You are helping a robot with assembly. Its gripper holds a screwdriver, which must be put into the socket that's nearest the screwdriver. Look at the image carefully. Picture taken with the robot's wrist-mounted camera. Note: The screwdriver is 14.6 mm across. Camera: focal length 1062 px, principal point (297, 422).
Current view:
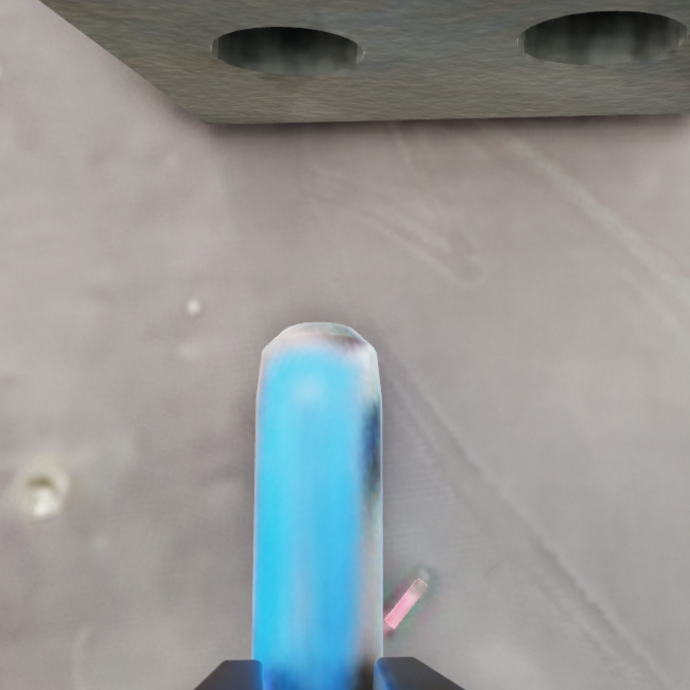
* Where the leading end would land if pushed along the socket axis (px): (330, 49)
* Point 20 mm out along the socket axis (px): (281, 221)
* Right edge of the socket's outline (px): (364, 55)
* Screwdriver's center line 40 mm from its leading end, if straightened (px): (306, 664)
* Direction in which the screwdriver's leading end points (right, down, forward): [0.01, -0.97, 0.26]
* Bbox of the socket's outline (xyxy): [210, 26, 364, 75]
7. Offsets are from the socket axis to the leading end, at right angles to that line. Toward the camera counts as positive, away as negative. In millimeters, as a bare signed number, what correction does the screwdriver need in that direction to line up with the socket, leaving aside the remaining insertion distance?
-1.8
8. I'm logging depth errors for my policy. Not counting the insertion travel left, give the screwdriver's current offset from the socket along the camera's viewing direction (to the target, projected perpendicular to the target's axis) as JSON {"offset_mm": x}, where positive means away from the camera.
{"offset_mm": -1.8}
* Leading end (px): (319, 330)
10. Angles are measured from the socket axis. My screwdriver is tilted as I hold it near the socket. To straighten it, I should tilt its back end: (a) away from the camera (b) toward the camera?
a
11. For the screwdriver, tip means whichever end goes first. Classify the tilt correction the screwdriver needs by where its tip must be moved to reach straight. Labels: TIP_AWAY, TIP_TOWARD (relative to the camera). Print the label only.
TIP_TOWARD
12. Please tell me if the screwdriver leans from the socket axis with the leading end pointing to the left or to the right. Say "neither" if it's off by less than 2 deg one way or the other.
neither
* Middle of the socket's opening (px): (287, 52)
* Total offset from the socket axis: 5.3 mm
